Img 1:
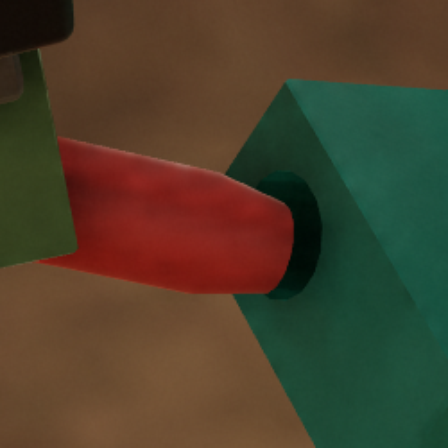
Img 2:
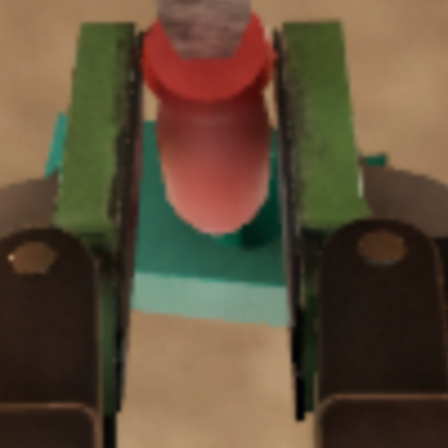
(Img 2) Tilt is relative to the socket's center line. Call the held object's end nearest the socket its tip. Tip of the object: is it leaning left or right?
Left.
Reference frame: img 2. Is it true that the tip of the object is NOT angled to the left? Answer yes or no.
no
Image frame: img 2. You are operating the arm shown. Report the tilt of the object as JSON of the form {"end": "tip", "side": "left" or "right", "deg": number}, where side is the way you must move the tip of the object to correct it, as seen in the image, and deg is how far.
{"end": "tip", "side": "right", "deg": 15}
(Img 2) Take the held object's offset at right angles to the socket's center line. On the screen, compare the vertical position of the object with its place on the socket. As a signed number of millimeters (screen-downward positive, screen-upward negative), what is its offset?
+0.8 mm
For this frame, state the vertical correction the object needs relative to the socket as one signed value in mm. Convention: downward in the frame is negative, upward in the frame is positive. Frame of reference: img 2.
+0.8 mm
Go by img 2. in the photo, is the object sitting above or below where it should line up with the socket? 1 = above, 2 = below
2
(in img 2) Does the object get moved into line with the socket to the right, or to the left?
right
